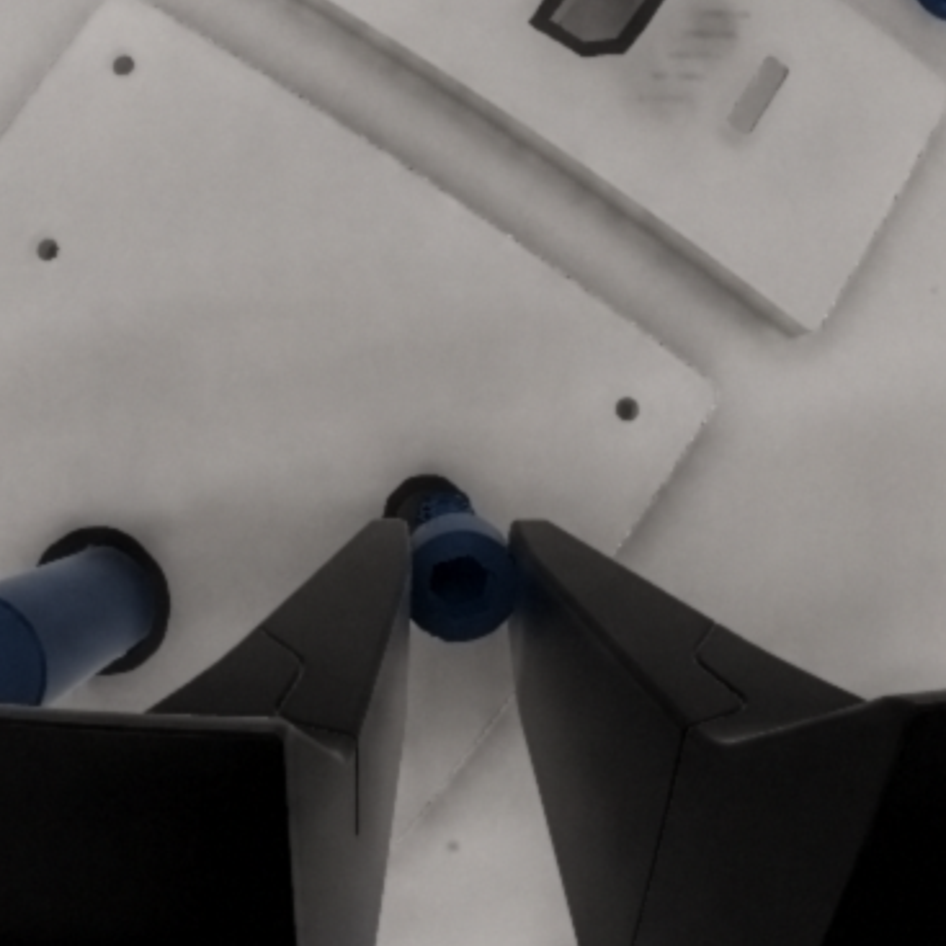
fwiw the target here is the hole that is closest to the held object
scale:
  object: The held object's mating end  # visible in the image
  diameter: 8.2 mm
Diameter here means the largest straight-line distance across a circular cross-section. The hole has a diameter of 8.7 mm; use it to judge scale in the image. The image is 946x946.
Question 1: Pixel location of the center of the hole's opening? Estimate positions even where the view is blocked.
[428, 521]
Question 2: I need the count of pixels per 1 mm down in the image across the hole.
7.2
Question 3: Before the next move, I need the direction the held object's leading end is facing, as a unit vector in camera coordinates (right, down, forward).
[0.00, -0.15, 0.99]
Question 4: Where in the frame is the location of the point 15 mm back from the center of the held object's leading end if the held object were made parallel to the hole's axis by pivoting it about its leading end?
[448, 531]
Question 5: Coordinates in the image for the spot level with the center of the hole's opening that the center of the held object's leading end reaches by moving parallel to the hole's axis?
[444, 518]
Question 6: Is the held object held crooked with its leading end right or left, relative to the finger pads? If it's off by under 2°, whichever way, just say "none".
none
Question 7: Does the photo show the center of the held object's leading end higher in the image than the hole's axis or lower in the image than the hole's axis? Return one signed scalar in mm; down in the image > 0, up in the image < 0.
0
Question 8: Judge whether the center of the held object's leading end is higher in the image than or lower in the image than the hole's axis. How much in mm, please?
0 mm
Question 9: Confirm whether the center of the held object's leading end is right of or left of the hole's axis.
right
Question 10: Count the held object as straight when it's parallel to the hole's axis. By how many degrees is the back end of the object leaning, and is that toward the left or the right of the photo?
2°, toward the right.
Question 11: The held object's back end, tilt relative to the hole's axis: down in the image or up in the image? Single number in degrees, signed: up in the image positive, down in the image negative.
-10
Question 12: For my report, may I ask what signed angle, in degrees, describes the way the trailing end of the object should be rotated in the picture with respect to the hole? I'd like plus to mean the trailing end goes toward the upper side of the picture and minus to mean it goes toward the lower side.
+10°
